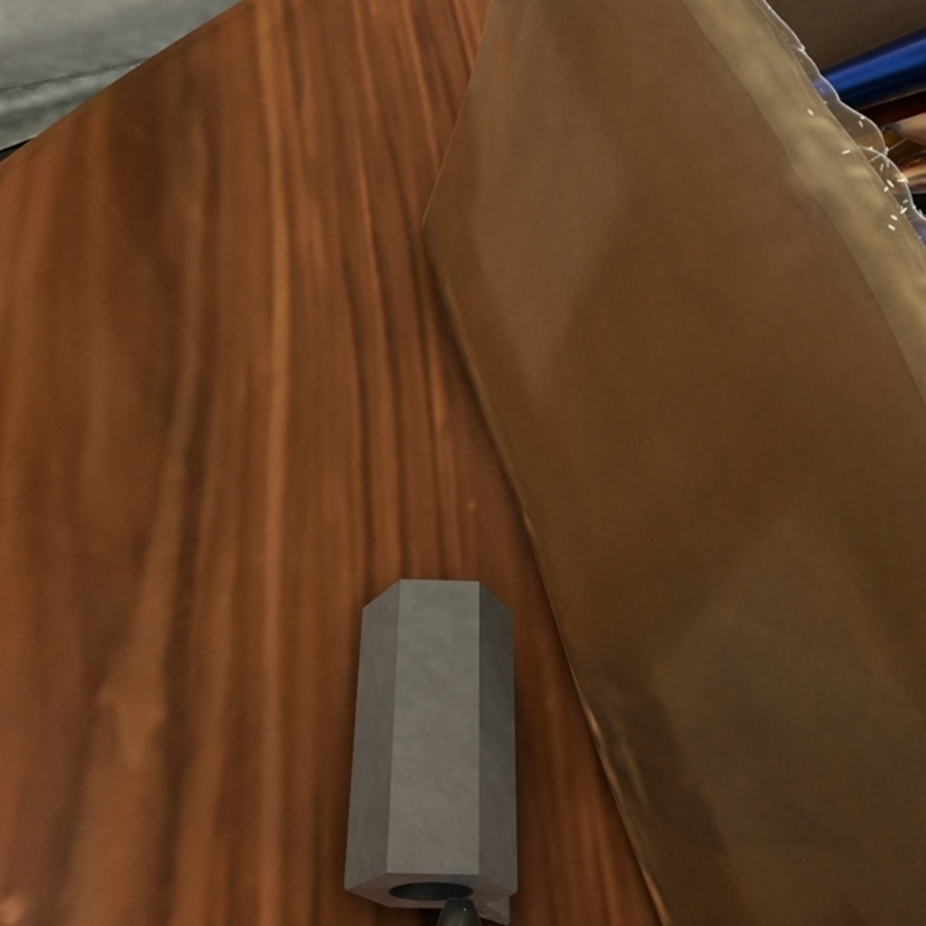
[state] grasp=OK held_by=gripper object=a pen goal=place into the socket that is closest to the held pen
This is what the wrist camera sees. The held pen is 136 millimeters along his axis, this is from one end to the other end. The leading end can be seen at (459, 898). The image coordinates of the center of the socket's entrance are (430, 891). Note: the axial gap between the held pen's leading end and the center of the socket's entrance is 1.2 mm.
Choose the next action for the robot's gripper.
Tilt the pen's tail end 14 deg nearer to the camera, pivoting on its leading end. Move the pen 4.0 mm to the left and 1.7 mm further from the camera. Then slide it straight in.

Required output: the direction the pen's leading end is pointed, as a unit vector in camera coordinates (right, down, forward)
[0.01, -0.94, 0.35]

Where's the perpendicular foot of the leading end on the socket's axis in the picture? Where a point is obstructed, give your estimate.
(430, 900)

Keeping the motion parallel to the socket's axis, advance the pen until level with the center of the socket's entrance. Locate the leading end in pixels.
(459, 889)
